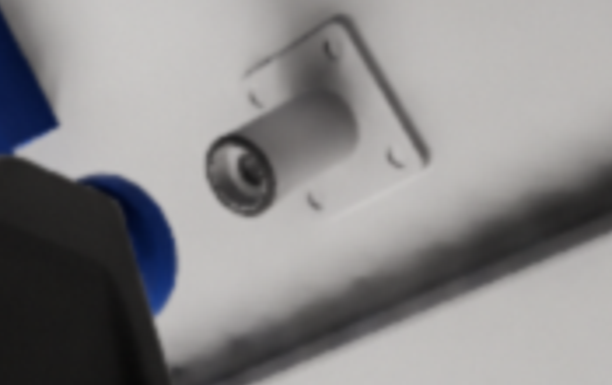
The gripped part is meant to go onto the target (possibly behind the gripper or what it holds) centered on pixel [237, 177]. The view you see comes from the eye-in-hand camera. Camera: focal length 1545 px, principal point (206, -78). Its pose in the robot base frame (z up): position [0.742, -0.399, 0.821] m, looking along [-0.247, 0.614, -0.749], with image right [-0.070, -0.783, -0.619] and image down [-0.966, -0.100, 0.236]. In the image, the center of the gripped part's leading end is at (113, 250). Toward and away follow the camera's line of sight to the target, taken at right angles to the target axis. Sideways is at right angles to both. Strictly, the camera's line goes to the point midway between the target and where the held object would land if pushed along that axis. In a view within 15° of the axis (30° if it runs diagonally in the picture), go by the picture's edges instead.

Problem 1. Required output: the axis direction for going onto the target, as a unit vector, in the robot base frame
[0.00, 0.00, -1.00]
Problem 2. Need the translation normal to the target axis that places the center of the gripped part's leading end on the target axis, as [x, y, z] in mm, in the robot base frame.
[3.0, -4.4, 0.0]
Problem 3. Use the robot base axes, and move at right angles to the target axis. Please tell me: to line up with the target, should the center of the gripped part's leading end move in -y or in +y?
-y
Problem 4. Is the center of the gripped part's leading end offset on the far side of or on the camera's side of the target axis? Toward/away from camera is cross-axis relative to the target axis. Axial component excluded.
far side
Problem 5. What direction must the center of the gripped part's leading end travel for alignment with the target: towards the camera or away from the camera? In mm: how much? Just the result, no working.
towards, 5 mm
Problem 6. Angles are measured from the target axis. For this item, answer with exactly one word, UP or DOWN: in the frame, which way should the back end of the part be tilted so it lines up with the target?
DOWN
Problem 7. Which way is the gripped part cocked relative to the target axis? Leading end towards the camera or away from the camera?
away
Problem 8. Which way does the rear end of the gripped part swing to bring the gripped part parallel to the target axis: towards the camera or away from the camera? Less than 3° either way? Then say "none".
away
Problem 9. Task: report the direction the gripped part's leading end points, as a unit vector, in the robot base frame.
[-0.19, 0.14, -0.97]
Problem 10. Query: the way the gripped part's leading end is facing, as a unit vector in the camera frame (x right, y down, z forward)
[0.50, -0.06, 0.86]
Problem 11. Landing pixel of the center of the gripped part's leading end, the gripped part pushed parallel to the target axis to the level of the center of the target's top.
(203, 196)
